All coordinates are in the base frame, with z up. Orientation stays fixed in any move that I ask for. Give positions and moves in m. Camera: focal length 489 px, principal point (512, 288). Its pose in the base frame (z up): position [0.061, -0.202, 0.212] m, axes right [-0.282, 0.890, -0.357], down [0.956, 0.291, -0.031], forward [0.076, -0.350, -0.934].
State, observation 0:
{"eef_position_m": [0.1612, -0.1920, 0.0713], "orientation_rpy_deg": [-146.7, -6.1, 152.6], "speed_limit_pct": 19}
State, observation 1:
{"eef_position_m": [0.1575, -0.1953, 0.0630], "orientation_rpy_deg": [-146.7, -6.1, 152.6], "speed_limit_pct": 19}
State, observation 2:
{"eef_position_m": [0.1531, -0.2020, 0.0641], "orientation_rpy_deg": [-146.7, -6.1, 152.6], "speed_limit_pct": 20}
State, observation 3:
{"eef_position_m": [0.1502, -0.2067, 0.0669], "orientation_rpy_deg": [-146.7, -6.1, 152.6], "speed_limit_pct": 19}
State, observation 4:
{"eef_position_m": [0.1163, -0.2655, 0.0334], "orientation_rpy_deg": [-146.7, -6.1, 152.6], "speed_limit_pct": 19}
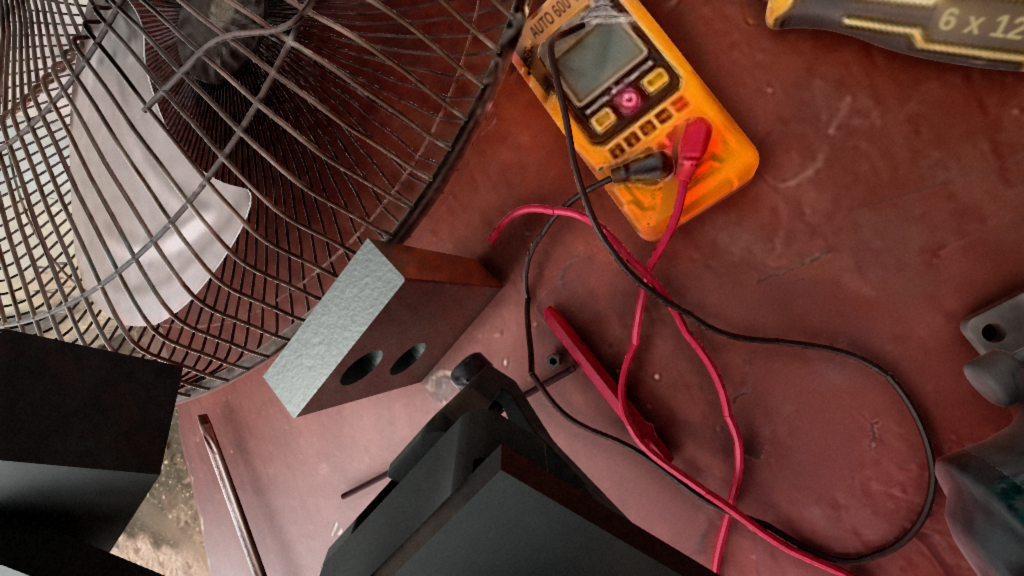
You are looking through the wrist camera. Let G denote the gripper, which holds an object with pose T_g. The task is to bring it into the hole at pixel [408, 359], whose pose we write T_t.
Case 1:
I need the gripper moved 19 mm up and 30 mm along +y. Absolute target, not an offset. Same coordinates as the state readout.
[0.1163, -0.2355, 0.0524]
